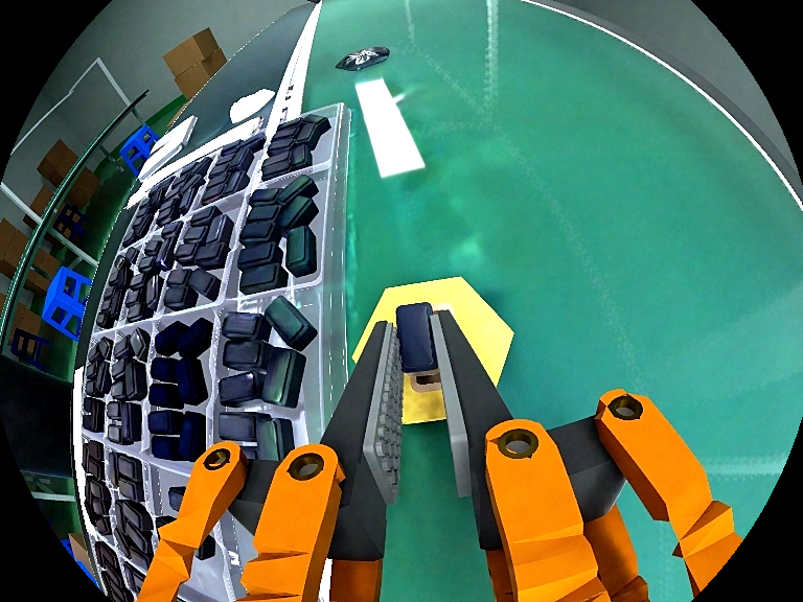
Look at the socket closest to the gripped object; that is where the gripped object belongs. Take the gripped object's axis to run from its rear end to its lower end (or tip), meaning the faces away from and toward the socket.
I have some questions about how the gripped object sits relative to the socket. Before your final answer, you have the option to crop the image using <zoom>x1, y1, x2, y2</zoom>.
<zoom>330, 260, 470, 400</zoom>
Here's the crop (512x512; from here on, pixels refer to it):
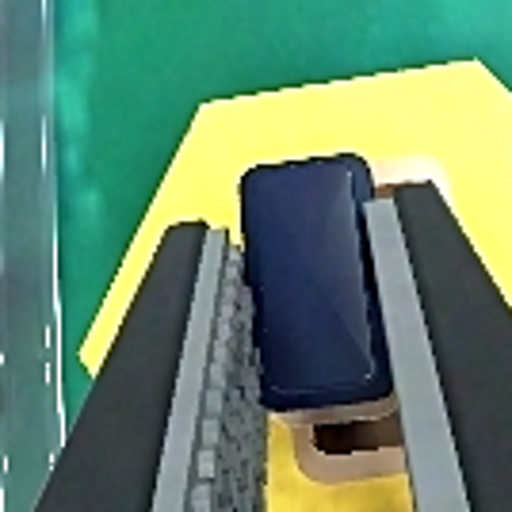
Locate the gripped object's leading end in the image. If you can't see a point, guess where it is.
x=325, y=305
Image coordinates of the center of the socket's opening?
x=375, y=313
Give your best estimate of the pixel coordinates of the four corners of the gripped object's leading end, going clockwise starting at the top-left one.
x=252, y=203, x=374, y=186, x=403, y=415, x=272, y=430
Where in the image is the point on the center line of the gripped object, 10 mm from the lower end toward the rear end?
x=315, y=280
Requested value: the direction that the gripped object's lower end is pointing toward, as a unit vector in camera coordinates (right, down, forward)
[0.16, 0.40, 0.90]
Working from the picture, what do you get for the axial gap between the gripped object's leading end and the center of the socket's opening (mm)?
1
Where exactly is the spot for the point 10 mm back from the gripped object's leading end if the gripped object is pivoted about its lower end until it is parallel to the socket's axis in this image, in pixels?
x=317, y=279
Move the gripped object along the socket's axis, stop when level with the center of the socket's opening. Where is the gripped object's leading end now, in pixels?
x=326, y=308
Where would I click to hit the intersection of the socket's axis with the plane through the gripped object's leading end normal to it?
x=374, y=310
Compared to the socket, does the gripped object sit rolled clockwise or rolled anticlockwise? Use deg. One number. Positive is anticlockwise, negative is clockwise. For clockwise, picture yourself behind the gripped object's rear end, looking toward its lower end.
-1
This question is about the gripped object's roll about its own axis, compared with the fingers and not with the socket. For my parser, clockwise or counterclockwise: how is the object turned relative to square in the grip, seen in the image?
clockwise
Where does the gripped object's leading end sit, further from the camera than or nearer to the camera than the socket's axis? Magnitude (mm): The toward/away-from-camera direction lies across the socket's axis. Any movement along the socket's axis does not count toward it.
2 mm further
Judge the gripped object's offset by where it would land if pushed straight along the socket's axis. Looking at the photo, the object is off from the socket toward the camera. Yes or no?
No
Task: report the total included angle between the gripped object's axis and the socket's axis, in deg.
1
